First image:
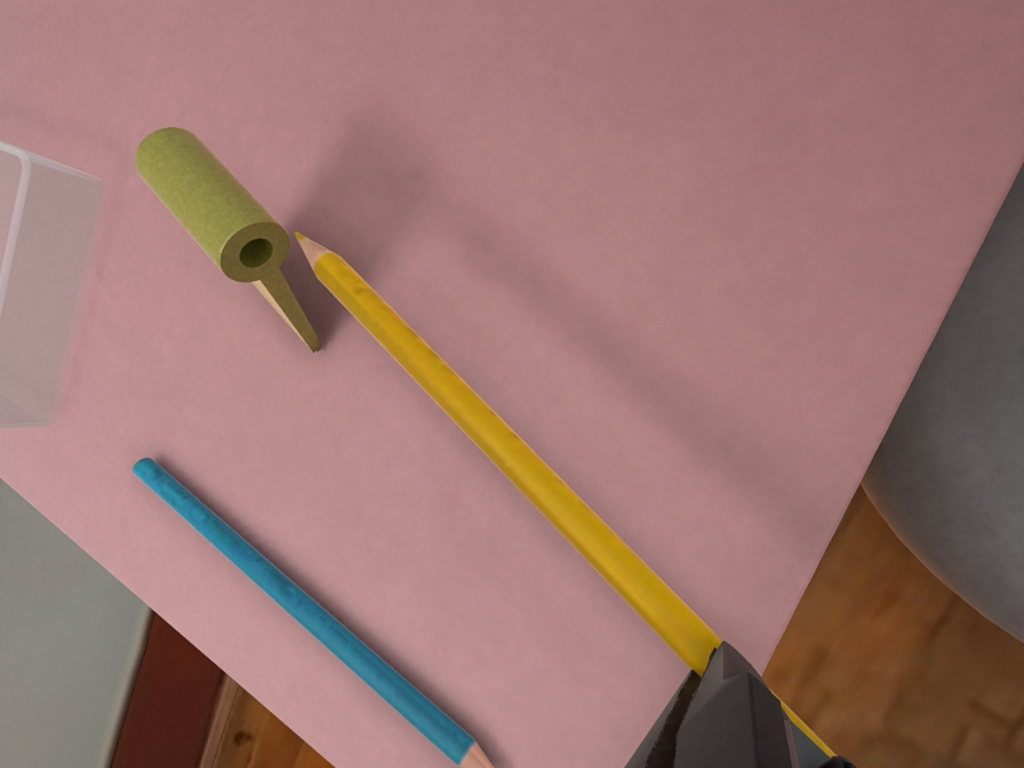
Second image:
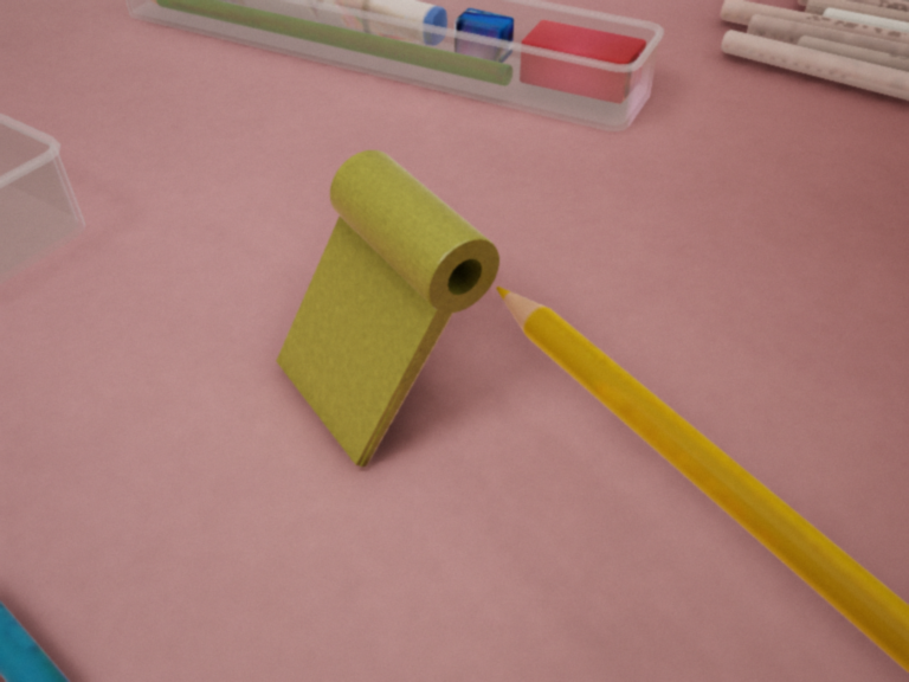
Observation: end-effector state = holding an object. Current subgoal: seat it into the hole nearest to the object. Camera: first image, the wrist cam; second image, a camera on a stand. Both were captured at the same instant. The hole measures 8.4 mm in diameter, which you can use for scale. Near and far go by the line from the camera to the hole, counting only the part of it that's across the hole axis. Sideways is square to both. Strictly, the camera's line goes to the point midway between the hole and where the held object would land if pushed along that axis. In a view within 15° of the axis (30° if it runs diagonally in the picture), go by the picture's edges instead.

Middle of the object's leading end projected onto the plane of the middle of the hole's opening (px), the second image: (496, 286)
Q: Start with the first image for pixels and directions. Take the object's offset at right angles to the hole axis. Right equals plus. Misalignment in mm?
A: 10 mm
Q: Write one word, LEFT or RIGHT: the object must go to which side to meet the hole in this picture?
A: LEFT
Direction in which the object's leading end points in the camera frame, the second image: [-0.58, -0.56, 0.59]
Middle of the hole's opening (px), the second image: (465, 277)
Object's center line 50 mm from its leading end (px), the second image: (671, 436)
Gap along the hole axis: 0 mm
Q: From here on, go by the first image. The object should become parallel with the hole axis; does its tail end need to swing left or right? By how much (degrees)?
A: Left, 0.4 degrees
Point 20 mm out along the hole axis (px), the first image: (304, 306)
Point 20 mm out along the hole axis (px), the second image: (526, 333)
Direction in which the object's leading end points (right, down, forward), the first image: [-0.68, -0.66, 0.31]
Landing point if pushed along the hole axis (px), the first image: (294, 232)
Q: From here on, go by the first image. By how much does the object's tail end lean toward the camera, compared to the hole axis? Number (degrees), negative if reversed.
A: 0.6
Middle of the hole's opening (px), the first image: (256, 253)
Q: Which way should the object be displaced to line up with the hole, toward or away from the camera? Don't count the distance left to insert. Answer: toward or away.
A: toward
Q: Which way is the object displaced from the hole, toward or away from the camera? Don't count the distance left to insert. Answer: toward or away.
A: away
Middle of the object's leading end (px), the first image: (295, 232)
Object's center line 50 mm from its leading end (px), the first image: (426, 366)
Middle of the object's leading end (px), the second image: (497, 287)
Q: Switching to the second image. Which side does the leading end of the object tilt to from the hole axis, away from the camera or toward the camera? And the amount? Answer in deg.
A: Toward, 0.1 degrees
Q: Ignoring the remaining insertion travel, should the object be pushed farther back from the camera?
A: No.
